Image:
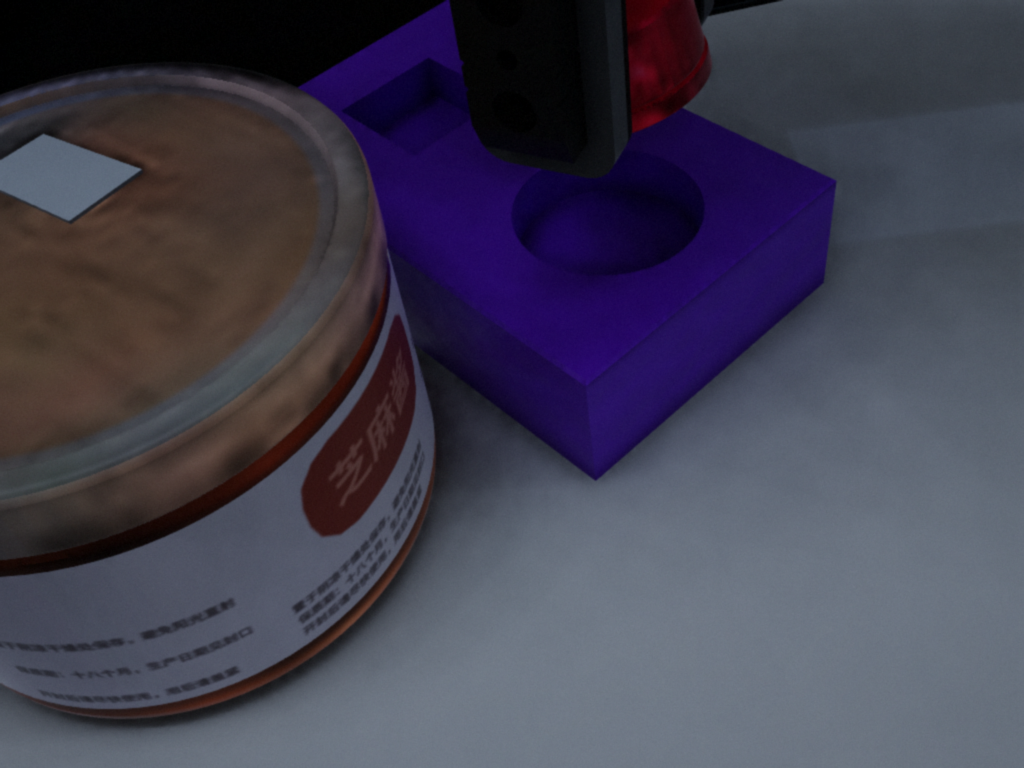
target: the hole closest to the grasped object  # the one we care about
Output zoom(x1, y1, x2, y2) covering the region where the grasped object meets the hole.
zoom(390, 0, 820, 430)
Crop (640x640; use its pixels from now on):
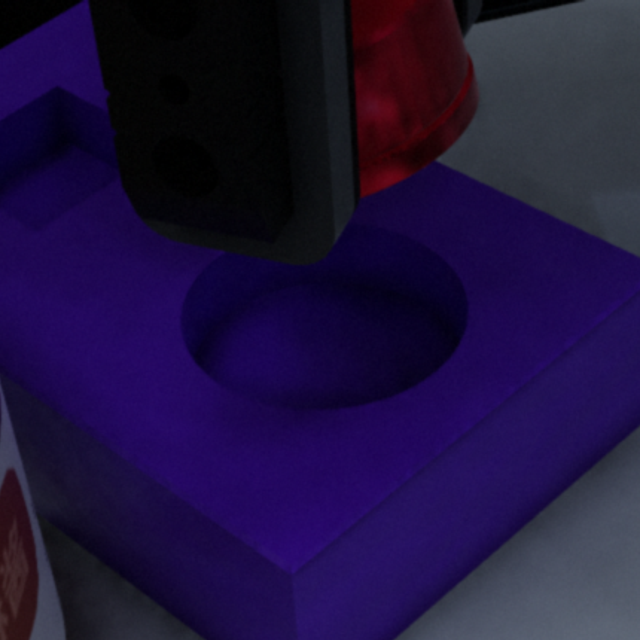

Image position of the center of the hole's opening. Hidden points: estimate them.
(322, 310)

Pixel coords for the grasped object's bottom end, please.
(336, 129)

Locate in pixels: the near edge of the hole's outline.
(328, 410)

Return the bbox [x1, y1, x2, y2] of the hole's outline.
[180, 223, 467, 409]

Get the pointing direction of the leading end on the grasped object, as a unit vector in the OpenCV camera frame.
[0.33, 0.69, 0.64]

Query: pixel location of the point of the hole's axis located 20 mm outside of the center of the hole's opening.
(312, 164)

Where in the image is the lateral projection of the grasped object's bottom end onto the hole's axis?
(310, 144)

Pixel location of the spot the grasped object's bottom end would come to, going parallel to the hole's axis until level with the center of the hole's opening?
(345, 296)

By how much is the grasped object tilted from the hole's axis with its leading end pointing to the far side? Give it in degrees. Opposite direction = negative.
-6

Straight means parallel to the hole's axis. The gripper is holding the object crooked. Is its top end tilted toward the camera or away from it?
away

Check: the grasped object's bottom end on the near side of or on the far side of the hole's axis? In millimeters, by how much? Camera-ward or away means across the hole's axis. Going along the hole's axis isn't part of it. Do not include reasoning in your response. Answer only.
far side, 2.3 mm

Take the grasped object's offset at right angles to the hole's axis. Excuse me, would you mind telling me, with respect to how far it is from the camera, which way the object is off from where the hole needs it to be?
Too far from the camera

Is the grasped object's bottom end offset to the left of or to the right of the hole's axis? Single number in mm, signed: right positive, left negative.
2.8

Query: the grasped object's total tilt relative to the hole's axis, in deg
14°
